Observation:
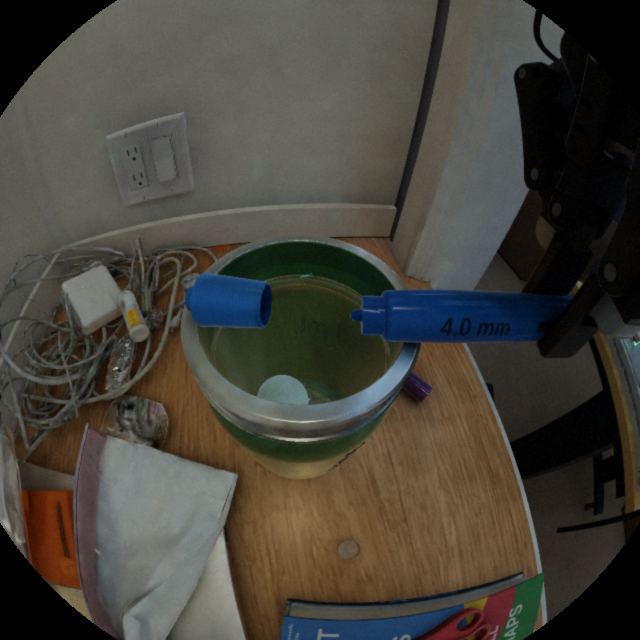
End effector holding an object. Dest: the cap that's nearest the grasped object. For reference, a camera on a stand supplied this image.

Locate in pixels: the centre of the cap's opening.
(266, 305)
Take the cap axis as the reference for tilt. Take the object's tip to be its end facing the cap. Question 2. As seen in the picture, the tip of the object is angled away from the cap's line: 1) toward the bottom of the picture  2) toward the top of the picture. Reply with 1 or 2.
1
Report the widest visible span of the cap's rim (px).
42
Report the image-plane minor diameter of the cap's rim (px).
11
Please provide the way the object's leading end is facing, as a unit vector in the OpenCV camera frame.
[-1.00, -0.01, 0.08]
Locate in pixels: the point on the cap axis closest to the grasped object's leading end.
(350, 313)
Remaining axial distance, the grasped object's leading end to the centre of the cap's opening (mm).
26.0 mm
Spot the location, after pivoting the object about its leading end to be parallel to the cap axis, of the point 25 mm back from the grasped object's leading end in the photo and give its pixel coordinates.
(425, 323)
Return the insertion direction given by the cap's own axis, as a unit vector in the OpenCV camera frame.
[-0.99, -0.10, 0.06]
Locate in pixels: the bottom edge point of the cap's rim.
(264, 326)
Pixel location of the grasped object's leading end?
(349, 315)
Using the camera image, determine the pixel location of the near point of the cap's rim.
(260, 304)
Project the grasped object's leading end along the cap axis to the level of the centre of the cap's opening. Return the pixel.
(268, 307)
